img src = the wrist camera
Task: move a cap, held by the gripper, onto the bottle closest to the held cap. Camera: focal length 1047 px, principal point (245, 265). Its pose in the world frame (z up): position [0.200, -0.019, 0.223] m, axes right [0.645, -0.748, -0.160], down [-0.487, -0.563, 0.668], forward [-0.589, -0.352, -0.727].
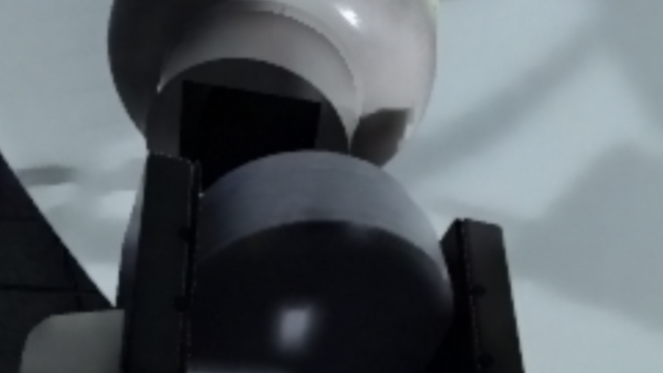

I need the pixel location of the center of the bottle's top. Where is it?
(246, 147)

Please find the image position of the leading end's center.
(300, 250)

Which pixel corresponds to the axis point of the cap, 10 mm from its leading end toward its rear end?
(307, 297)

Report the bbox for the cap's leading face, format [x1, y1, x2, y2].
[179, 151, 423, 334]

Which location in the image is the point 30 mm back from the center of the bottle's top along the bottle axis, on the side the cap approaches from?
(210, 279)

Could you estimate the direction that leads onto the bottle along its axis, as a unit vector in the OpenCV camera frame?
[0.16, -0.67, 0.73]

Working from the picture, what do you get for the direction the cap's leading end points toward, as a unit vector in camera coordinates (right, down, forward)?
[-0.05, -0.67, 0.74]

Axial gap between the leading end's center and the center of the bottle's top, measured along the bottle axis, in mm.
14.2 mm

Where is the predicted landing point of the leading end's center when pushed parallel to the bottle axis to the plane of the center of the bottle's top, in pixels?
(311, 191)

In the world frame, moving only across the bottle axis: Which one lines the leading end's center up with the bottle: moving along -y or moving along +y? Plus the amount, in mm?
12.7 mm +y

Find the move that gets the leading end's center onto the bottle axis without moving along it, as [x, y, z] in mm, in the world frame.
[-1.4, 12.7, 0.0]

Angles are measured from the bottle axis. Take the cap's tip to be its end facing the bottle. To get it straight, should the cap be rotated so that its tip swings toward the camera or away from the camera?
Toward the camera

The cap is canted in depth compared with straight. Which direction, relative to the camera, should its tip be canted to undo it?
Toward the camera

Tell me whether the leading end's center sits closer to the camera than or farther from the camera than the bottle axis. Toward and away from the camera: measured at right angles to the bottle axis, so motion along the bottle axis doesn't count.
Farther

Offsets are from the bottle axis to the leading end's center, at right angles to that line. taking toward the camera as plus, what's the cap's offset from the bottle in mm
-5.5 mm

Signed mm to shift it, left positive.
11.5 mm

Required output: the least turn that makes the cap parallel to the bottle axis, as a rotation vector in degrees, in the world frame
[-9, -8, 0]

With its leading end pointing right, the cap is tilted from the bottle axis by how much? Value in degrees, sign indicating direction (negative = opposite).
-12

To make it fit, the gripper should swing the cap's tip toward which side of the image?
Right
